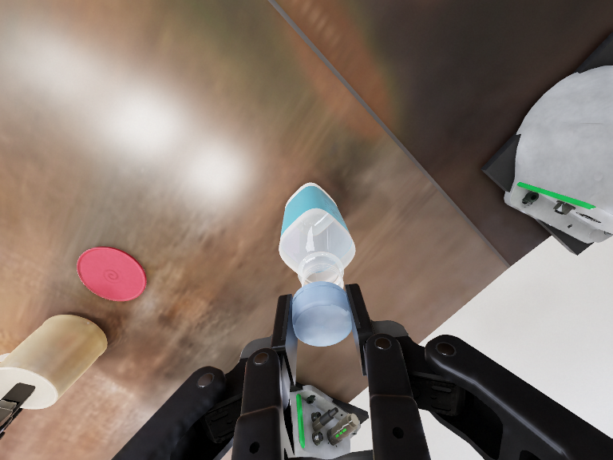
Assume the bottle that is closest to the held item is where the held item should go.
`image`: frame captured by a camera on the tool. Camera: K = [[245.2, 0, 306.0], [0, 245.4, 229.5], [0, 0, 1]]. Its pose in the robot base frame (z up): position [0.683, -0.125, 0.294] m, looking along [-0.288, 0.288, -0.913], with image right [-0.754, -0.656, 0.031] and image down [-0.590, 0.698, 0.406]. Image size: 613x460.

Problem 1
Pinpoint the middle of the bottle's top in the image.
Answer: [322, 287]
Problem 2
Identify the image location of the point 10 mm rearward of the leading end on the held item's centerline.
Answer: [321, 317]
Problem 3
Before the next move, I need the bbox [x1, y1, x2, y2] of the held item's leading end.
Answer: [291, 280, 348, 324]
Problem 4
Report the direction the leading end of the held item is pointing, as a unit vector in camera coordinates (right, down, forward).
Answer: [-0.03, -0.44, 0.90]
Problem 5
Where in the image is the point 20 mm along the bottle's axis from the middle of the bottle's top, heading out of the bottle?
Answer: [326, 309]
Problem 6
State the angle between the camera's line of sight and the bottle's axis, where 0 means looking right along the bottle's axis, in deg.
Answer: 37
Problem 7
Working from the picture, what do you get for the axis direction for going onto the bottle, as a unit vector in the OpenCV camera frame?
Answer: [-0.03, -0.41, 0.91]
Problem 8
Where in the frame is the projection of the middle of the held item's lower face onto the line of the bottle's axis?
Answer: [326, 311]
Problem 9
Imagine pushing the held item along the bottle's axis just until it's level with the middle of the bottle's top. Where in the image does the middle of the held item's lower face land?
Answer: [317, 279]
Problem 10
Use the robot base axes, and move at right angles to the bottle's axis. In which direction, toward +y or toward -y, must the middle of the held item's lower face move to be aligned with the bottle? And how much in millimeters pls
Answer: 1.9 mm +y
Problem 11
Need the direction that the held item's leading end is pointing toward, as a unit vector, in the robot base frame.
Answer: [0.02, -0.03, -1.00]
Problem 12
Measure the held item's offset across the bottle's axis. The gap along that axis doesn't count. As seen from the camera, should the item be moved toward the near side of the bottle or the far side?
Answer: far
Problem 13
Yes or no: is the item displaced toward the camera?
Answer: Yes
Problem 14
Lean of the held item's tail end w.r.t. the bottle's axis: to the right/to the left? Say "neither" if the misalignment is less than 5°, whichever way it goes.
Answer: neither
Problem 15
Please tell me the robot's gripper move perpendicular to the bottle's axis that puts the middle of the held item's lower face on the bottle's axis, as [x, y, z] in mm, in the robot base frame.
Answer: [-6.5, 1.9, 0.0]
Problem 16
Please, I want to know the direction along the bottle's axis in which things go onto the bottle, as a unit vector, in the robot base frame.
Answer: [0.00, 0.00, -1.00]
